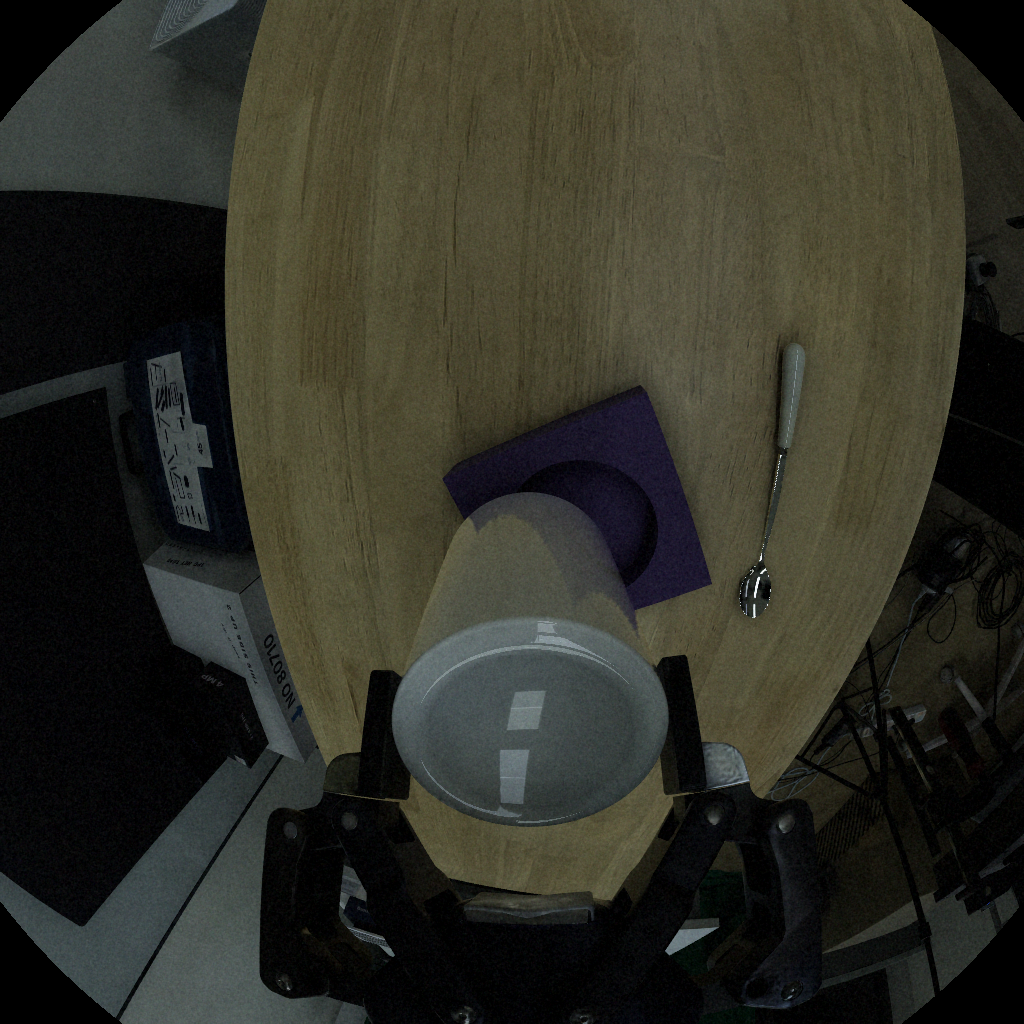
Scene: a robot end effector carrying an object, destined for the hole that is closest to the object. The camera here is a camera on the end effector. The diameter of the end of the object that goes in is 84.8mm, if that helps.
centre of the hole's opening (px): (580, 535)
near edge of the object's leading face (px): (539, 492)
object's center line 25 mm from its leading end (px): (529, 593)
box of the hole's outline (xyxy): [504, 460, 657, 599]
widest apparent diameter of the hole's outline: 153 px
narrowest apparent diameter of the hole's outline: 139 px
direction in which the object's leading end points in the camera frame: [0.03, -0.19, 0.98]
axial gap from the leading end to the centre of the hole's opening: 32 mm
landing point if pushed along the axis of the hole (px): (536, 546)
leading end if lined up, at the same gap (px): (579, 563)
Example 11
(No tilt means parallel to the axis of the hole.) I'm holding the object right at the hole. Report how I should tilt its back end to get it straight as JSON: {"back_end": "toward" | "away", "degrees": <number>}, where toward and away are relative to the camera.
{"back_end": "away", "degrees": 14}
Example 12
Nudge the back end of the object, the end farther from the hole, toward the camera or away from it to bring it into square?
Away from it
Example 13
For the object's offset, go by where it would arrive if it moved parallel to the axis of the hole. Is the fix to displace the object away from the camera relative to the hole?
No
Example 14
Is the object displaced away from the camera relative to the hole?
Yes
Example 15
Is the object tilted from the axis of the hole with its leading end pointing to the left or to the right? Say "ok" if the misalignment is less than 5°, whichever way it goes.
left
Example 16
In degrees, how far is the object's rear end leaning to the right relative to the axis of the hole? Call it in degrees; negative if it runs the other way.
6
